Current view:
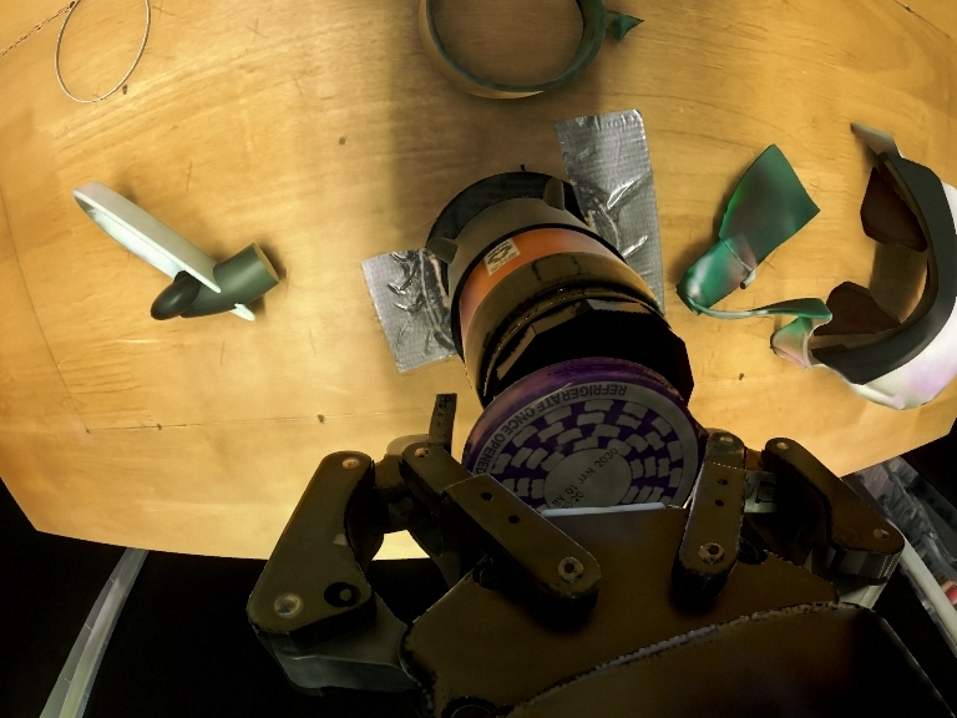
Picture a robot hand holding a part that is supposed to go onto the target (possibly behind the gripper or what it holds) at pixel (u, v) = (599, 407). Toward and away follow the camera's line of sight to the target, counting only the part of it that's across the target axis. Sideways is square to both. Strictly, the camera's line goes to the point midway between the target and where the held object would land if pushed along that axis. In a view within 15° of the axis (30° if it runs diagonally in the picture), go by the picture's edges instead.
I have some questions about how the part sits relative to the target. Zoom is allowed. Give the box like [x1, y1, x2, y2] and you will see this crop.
[380, 180, 800, 600]
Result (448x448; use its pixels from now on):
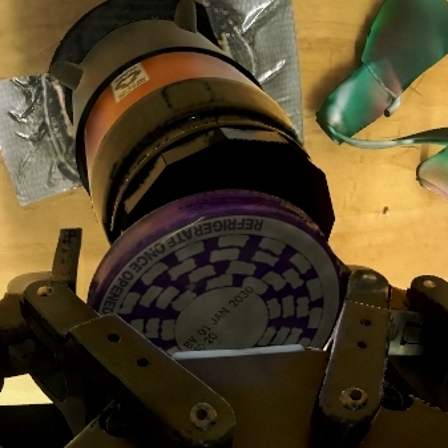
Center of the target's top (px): [234, 243]
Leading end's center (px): [215, 307]
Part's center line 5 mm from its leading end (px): [219, 318]
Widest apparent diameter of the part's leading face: 253 px
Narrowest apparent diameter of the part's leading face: 197 px
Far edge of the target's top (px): [261, 314]
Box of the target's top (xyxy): [122, 138, 334, 325]
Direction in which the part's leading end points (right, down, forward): [-0.02, -0.39, 0.92]
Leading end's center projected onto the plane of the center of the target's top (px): [207, 285]
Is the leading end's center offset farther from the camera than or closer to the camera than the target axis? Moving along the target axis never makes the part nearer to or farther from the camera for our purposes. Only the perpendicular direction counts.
Farther
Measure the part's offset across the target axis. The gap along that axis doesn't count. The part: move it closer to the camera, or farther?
Closer
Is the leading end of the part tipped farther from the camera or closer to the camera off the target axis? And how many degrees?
6° farther
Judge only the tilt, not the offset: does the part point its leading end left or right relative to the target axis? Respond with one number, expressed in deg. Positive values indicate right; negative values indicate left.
0
